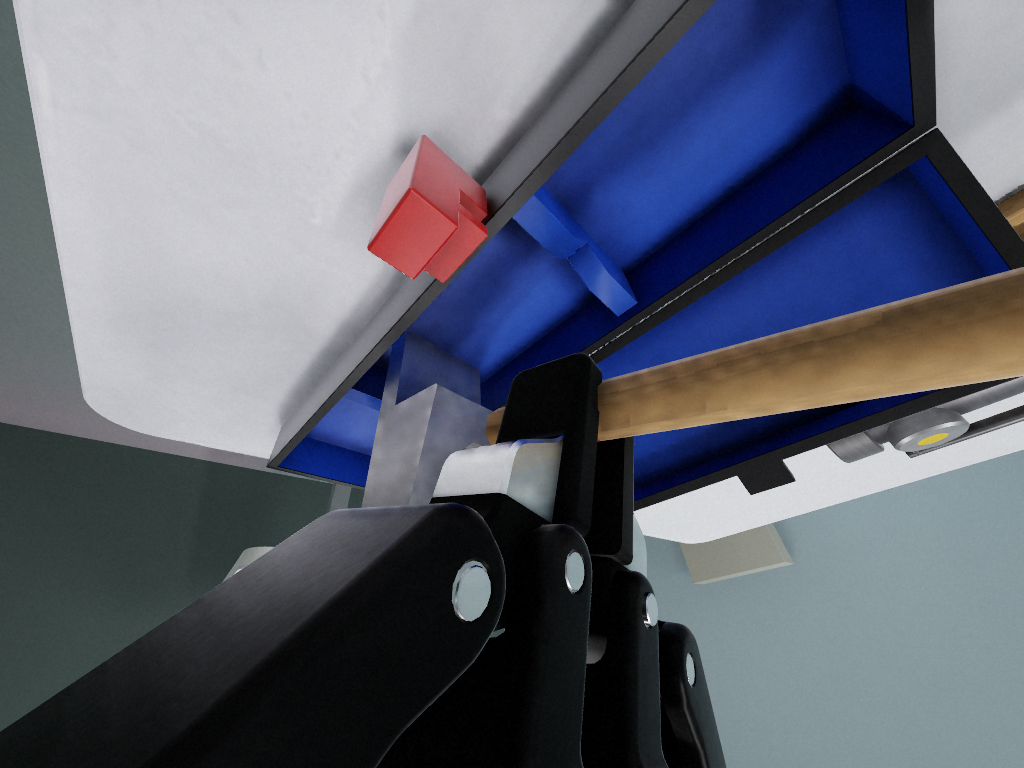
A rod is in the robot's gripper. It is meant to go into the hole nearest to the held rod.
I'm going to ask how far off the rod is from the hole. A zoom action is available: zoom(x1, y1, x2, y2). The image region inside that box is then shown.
zoom(390, 380, 550, 540)
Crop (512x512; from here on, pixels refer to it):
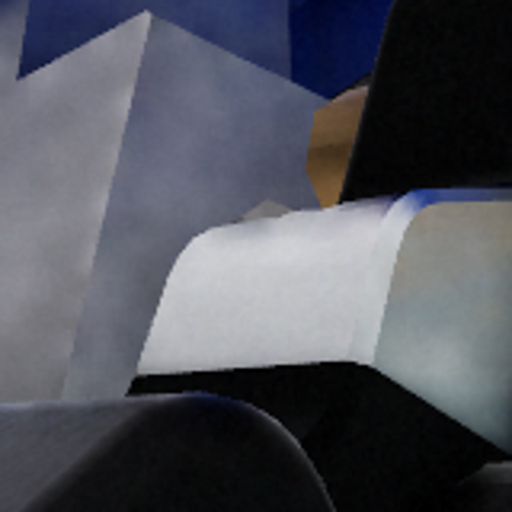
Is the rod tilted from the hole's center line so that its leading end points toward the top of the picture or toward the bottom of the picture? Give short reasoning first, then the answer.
Leading end at (351, 167)
10 mm back along its center line: (443, 147)
If it were straight, that would be at (435, 140)
The difference has a component of 8.2 px toward the bottom of the picture
At about 12.63 px/mm, that's 8.2 / 12.63 = 0.6 mm
Its rear end leans asin(0.6 / 10) = 3° that way, so its leading end points toward the top of the picture
Final answer: Up
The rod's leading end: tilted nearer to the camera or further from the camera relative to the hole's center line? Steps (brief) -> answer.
If it were straight, the rod would be seen about 44° from end-on
It's seen about 48° from end-on
Its rear end leans 48 - 44 = 4° further from the camera, so its leading end points nearer to the camera
Final answer: Nearer
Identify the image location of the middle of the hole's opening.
(279, 276)
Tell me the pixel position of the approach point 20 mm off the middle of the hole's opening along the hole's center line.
(435, 240)
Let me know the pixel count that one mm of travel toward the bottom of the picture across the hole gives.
11.1
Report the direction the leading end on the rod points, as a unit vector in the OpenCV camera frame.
[-0.75, 0.24, 0.61]
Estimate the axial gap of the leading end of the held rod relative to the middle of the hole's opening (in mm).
12.7 mm
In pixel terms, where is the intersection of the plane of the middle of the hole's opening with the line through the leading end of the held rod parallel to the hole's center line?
(260, 195)
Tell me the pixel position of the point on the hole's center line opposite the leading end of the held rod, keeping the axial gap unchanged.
(373, 254)
